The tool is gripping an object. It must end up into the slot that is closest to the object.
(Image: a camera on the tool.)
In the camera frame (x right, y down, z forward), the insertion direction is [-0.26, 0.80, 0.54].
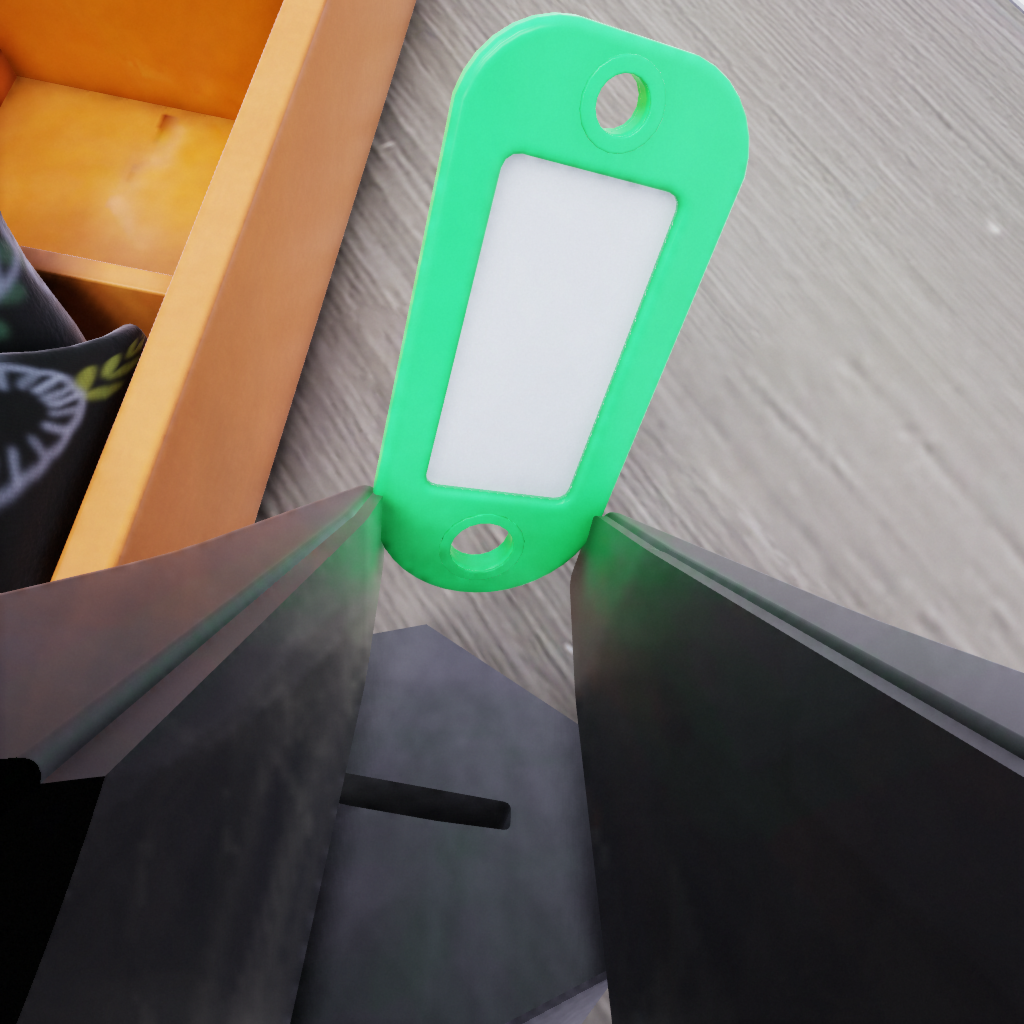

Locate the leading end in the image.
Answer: (465, 585)

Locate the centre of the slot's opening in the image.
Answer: (396, 797)

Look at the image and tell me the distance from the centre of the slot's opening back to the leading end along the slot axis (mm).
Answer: 14.8

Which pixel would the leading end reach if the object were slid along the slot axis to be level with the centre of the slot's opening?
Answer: (436, 682)

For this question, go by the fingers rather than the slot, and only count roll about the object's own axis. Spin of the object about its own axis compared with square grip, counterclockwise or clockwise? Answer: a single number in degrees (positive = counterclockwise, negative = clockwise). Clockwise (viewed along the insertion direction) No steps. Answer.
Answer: +9

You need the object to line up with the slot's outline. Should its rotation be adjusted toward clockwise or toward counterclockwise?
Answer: It should be adjusted toward clockwise.

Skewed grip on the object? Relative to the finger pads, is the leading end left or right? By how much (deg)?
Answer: 7 deg left

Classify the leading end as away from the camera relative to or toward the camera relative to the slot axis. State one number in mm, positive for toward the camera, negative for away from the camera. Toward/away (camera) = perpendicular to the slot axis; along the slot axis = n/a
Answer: -15.5

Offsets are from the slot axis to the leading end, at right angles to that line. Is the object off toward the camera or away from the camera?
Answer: away from the camera

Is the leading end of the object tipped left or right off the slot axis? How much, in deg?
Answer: 1 deg left

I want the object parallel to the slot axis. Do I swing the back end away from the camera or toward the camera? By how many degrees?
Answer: 1 deg away

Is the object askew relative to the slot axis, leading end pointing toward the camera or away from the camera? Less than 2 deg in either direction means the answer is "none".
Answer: none
